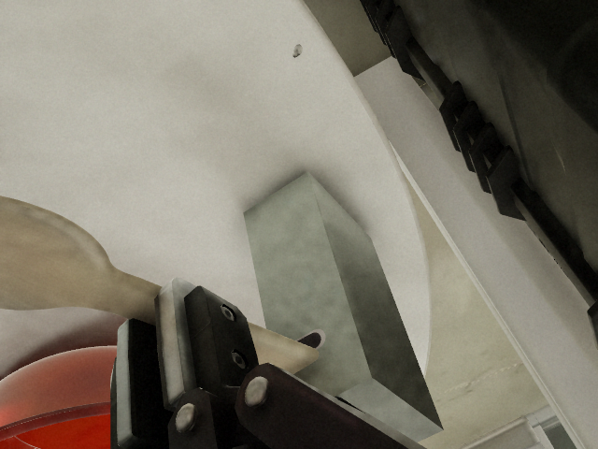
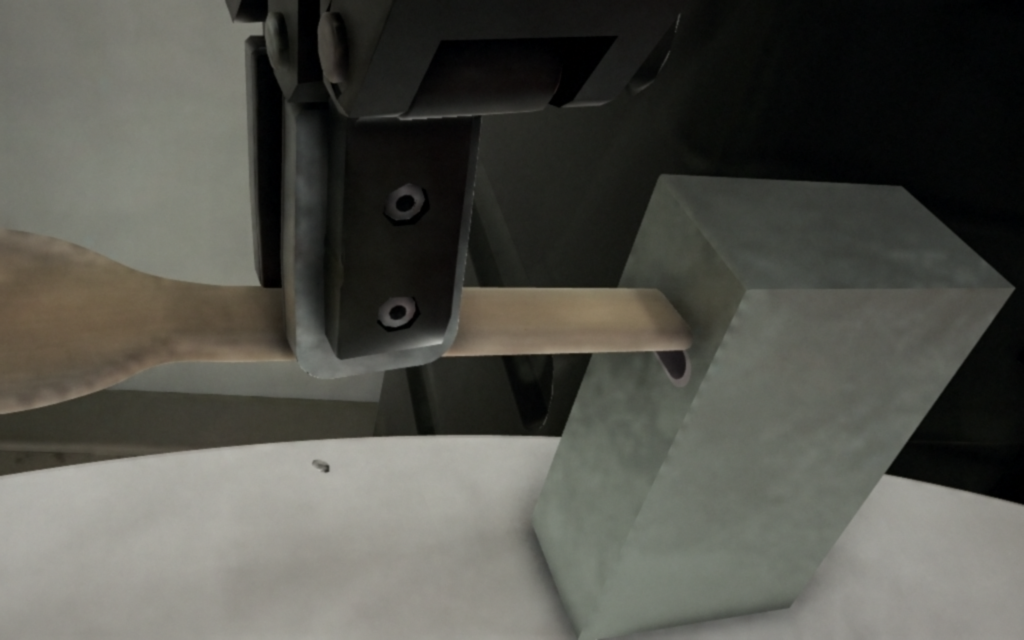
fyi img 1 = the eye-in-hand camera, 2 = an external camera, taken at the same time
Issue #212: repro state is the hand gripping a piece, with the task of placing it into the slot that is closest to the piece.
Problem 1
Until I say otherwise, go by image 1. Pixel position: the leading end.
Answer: (303, 362)
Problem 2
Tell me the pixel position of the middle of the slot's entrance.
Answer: (302, 346)
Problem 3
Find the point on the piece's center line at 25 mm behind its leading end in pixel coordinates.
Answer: (254, 345)
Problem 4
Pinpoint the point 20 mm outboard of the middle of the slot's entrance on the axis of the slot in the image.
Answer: (268, 323)
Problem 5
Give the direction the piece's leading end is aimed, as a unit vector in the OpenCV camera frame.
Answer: [0.59, 0.37, 0.71]
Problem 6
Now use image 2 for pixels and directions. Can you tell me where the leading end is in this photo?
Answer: (673, 318)
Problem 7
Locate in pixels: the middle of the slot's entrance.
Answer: (665, 345)
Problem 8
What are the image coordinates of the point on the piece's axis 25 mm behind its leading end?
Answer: (550, 319)
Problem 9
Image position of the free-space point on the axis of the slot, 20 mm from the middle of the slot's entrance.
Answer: (562, 349)
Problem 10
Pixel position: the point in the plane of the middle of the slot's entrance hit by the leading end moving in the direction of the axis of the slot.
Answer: (679, 318)
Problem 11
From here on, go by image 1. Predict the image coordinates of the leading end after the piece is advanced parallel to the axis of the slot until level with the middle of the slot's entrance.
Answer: (305, 363)
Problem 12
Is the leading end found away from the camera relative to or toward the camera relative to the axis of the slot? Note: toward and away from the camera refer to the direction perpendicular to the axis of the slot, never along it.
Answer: toward
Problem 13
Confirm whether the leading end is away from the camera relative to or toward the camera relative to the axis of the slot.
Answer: toward
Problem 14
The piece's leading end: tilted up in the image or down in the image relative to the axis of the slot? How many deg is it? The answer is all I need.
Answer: 8° up
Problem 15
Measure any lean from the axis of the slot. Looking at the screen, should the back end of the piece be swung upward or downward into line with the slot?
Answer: upward
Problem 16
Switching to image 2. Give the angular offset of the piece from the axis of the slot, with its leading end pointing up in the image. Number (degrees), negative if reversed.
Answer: -1
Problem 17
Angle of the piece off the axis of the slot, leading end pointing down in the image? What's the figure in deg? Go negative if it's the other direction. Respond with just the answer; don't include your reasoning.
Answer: +1
